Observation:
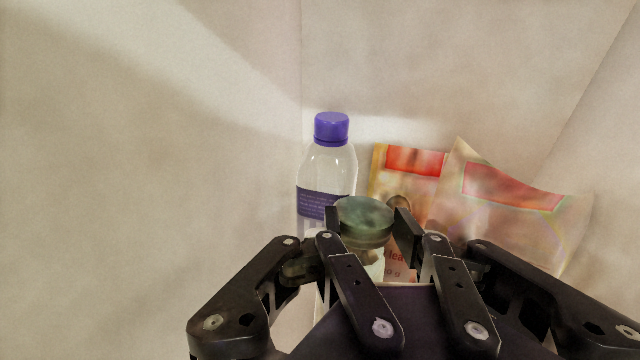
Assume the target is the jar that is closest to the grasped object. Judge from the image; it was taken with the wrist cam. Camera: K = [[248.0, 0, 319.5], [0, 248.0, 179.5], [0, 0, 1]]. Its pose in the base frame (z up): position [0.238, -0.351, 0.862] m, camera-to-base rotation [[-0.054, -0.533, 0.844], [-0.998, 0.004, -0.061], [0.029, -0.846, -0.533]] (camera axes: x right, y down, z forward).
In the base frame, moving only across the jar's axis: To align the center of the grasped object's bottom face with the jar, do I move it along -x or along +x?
-x
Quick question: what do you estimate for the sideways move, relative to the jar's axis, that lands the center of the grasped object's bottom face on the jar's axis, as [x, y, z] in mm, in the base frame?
[-5.1, 1.7, 0.0]
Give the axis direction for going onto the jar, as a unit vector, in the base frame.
[0.00, 0.00, -1.00]
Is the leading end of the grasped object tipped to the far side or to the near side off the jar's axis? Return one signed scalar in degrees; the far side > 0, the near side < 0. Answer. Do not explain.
-7.6
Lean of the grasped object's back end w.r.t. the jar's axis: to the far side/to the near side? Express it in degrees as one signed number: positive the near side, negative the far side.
-7.6
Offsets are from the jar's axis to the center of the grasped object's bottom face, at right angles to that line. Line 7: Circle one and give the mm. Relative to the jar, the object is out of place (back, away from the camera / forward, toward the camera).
Back, away from the camera, 5 mm
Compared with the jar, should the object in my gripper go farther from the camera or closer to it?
It should go closer to the camera.
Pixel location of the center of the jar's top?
(357, 246)
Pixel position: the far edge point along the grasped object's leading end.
(362, 213)
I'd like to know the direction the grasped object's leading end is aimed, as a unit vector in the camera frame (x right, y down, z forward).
[-0.07, 0.90, 0.42]
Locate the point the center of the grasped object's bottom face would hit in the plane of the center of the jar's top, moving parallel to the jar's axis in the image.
(357, 241)
